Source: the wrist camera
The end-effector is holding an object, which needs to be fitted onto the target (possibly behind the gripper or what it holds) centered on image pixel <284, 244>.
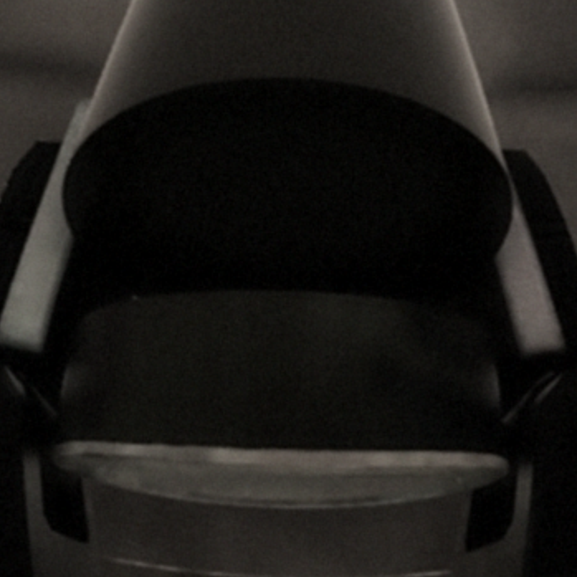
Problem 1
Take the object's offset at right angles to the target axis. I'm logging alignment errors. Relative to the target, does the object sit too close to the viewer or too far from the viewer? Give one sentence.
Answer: It sits too far from the viewer.

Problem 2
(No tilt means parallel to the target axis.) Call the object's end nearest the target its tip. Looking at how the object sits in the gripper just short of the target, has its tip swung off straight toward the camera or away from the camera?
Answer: Its tip has swung 4° toward the camera.

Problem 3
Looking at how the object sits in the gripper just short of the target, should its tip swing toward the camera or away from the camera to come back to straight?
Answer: Its tip should swing 4° away from the camera.
